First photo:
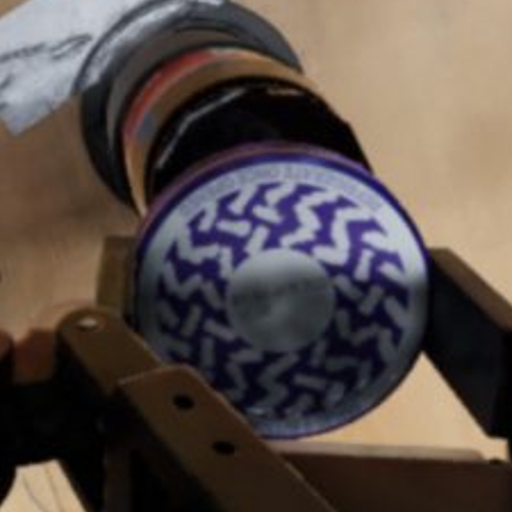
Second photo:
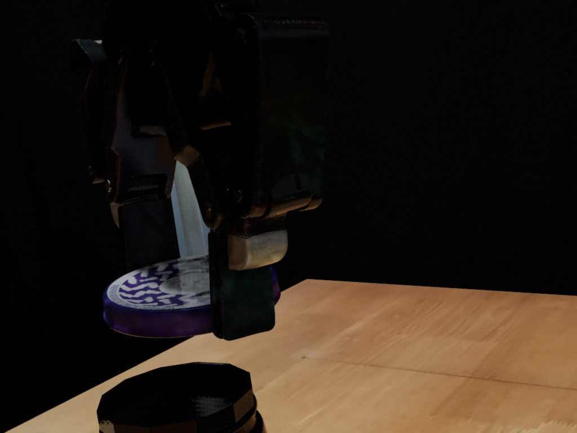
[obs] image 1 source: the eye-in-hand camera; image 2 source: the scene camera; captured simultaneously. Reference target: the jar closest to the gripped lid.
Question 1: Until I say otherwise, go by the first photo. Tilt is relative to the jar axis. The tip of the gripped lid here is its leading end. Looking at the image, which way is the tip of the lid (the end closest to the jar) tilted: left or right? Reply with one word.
right
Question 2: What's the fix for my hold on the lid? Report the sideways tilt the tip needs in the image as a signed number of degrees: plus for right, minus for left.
-4°
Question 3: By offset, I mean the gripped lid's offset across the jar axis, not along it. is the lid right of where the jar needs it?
no
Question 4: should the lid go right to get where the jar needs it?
yes
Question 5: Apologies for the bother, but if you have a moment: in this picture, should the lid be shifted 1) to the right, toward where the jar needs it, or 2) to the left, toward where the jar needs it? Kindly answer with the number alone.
1
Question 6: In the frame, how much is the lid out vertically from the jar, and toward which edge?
10 mm, toward the bottom edge
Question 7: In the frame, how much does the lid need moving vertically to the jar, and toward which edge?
10 mm, toward the top edge
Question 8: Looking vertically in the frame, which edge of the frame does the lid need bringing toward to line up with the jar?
The top edge
